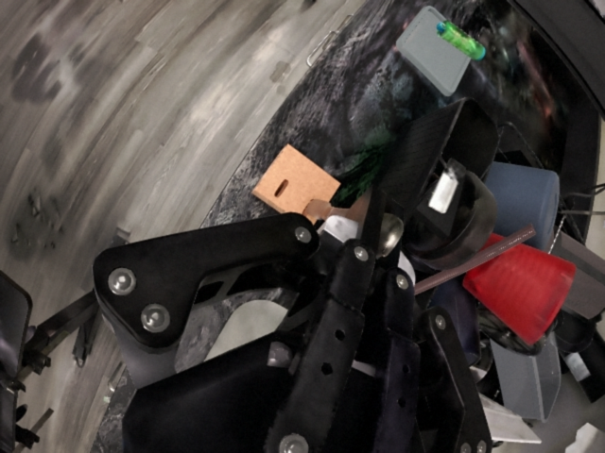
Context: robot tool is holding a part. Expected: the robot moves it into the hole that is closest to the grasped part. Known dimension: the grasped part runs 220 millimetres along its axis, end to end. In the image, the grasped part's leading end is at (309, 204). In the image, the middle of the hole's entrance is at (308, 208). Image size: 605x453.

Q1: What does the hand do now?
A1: Swing the part's rear end 4 deg up in the image and 10 deg away from the camera, pivoting on its leading end. Shift the part 3 mm down in the image and 3 mm away from the camera. Then push it straight in.
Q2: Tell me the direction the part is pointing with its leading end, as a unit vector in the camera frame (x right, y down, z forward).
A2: [-0.09, -0.14, 0.99]
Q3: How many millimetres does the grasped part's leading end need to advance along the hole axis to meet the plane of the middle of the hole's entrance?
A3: Unclear from this far: probably 0 to 30 mm. A closer look would settle it.
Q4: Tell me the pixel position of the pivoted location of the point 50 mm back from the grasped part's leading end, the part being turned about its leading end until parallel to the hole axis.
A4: (325, 203)
